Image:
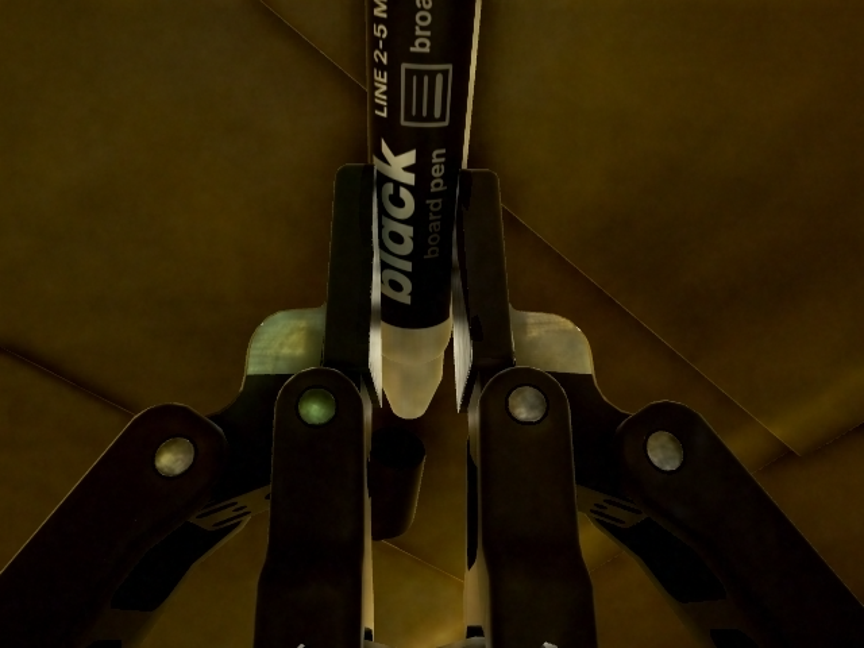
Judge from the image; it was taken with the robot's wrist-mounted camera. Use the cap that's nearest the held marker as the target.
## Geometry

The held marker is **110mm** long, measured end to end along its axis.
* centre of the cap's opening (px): [396, 448]
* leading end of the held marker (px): [409, 407]
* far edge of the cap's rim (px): [401, 429]
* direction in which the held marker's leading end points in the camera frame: [-0.05, 0.82, 0.57]
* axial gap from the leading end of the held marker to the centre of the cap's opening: 16 mm
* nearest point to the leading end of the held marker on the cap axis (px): [408, 400]
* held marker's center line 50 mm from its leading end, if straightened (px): [461, 211]
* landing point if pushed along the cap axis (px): [396, 454]
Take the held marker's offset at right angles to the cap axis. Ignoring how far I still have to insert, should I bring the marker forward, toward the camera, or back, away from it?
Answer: I should bring it back.
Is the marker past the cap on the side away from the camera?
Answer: No
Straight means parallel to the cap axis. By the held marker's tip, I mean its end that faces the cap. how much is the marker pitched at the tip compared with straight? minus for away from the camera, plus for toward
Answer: -4°
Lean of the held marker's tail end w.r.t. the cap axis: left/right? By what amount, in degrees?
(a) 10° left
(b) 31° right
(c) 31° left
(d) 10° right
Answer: a
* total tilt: 10°
